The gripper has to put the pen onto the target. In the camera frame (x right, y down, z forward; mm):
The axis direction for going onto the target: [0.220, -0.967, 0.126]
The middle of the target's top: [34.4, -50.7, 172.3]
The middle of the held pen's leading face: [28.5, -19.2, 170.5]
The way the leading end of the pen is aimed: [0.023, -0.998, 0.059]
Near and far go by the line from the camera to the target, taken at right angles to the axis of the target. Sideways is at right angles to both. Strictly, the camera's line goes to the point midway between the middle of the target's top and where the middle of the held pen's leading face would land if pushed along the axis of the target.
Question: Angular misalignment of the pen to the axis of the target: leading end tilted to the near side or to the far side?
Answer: Near side
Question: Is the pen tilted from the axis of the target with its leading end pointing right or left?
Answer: Left
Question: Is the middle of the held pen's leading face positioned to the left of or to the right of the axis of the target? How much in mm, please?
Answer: Right, 0.8 mm
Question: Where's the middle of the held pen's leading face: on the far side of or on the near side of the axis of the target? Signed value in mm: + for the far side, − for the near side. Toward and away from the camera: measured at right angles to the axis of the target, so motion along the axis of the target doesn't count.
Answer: 2.4
